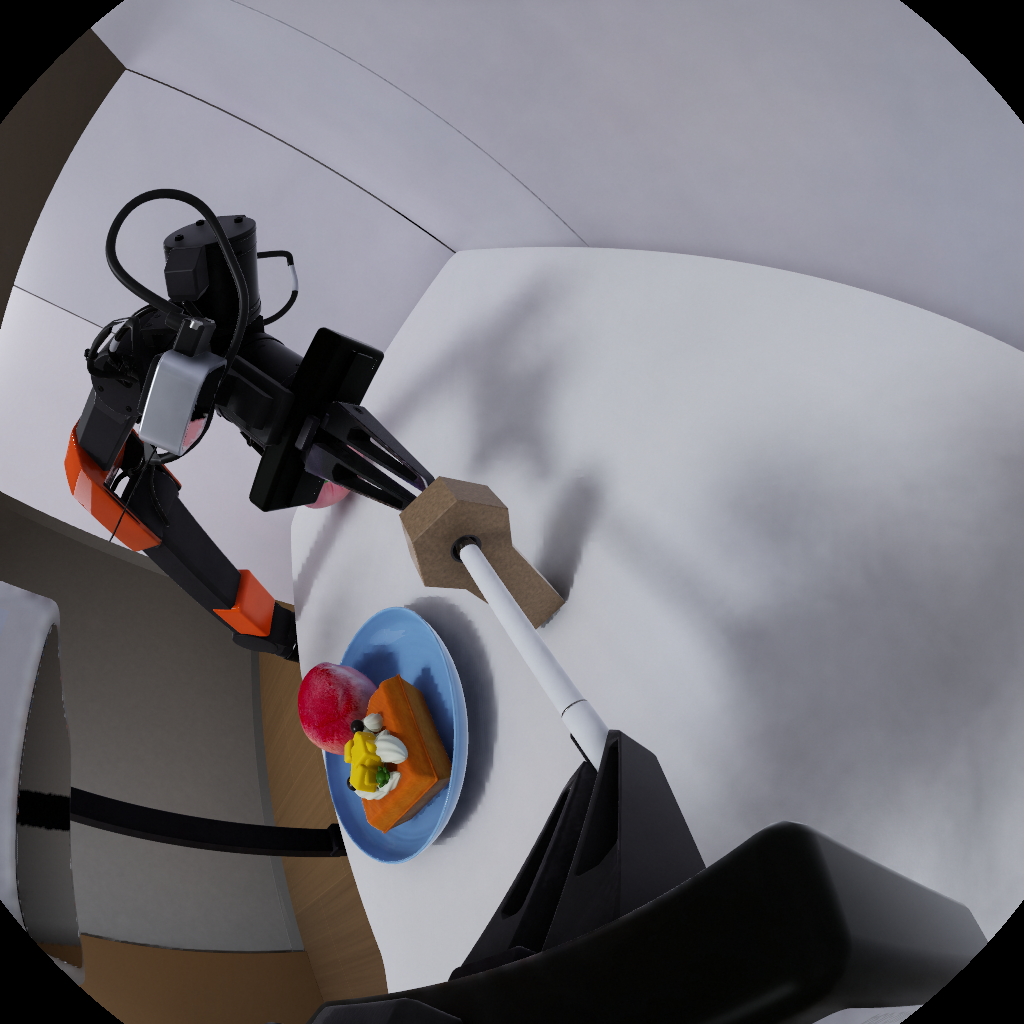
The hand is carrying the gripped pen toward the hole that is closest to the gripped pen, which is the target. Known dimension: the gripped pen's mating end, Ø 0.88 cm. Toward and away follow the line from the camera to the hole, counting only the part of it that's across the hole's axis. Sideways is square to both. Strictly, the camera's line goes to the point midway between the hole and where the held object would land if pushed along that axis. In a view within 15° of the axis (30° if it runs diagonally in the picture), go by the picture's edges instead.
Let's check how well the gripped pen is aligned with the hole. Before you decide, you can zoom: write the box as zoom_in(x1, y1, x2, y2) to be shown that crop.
zoom_in(420, 480, 520, 580)
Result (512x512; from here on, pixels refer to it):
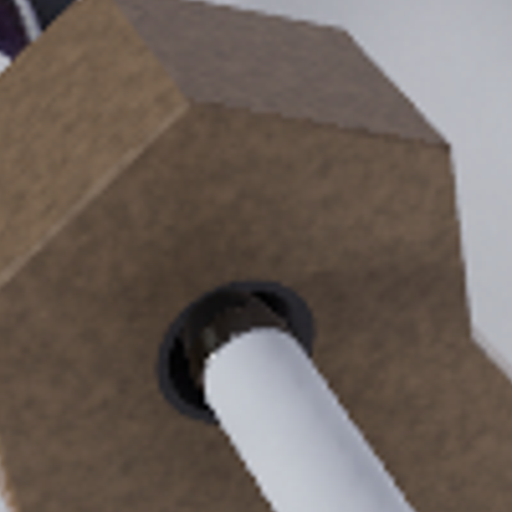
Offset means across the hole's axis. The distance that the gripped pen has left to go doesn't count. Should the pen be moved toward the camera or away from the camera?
away from the camera
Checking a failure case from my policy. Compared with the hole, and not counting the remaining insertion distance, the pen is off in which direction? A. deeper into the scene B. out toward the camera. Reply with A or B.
B
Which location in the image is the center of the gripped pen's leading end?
x=214, y=312
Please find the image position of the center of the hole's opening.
x=236, y=352
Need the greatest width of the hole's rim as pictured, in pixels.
145 px
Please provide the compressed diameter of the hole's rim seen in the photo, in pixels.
111 px
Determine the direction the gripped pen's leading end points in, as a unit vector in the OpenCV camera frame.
[-0.43, -0.49, 0.75]
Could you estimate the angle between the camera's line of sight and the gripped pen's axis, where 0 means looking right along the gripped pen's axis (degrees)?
40°
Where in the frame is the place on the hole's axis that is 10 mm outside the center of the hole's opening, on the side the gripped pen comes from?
x=279, y=416
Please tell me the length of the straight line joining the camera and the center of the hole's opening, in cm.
19.7 cm
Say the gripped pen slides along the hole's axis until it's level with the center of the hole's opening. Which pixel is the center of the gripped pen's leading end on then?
x=200, y=291
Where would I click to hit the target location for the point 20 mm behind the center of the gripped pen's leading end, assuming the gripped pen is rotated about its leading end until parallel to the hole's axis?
x=306, y=449
